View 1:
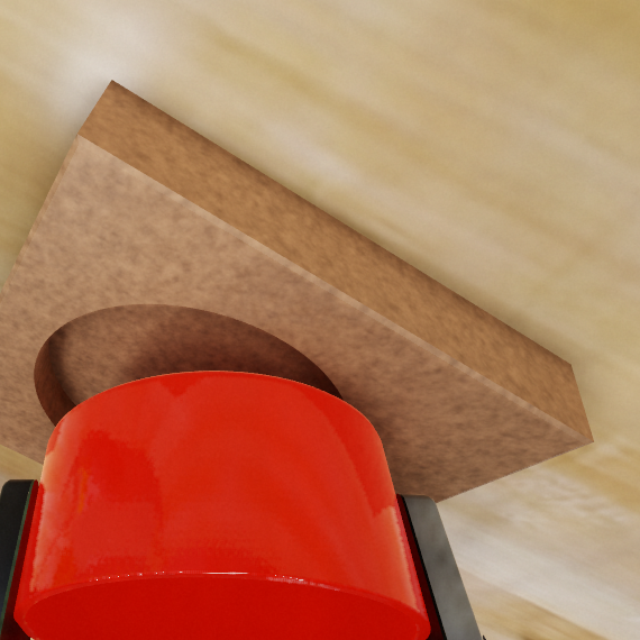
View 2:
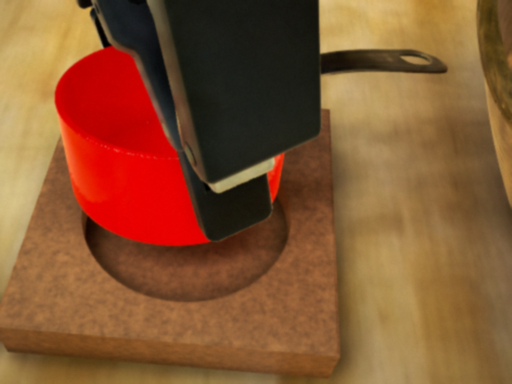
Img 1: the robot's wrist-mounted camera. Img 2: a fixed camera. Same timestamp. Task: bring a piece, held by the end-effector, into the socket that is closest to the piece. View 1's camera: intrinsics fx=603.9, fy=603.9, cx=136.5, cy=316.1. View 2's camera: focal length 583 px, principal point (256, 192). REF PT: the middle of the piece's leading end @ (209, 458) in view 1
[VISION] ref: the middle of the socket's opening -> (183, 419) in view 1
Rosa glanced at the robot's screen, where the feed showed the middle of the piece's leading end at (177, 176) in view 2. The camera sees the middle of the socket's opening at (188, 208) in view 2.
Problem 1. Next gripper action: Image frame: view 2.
Swing the piece's back end 12° towards the camera, pivoting on its leading end. Shift the piece 4 mm right and 7 mm towards the camera. Then push it straight in.
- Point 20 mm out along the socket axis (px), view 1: (164, 496)
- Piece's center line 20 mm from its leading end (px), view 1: (212, 552)
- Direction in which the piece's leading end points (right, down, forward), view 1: [0.05, -0.77, 0.64]
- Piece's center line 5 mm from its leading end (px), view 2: (177, 165)
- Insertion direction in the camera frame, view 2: [-0.10, 0.61, 0.79]
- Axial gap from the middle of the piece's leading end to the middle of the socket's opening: 9 mm
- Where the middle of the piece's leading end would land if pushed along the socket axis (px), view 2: (178, 193)
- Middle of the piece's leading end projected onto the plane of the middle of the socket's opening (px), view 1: (216, 423)
